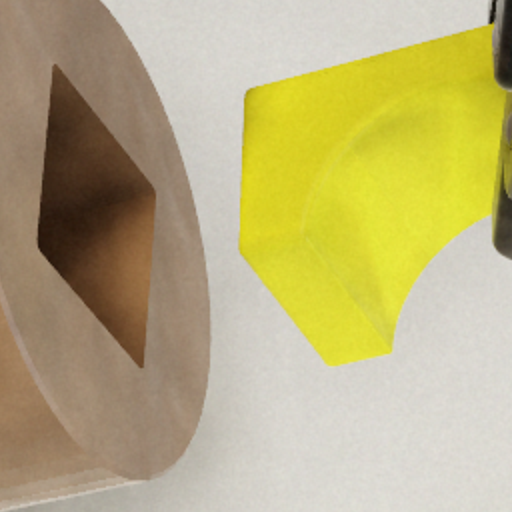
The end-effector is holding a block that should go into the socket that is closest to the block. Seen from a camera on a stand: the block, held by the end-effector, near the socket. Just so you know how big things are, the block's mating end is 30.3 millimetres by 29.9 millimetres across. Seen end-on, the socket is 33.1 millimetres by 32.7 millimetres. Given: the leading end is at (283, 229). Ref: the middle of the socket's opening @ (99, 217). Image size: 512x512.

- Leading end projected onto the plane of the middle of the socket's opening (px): (135, 266)
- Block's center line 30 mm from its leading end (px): (483, 176)
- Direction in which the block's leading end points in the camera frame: [-0.88, 0.23, 0.42]
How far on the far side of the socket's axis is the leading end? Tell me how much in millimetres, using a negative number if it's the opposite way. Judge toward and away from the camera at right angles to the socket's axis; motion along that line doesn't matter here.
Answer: 9
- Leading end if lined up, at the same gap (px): (249, 179)
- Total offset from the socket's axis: 12 mm
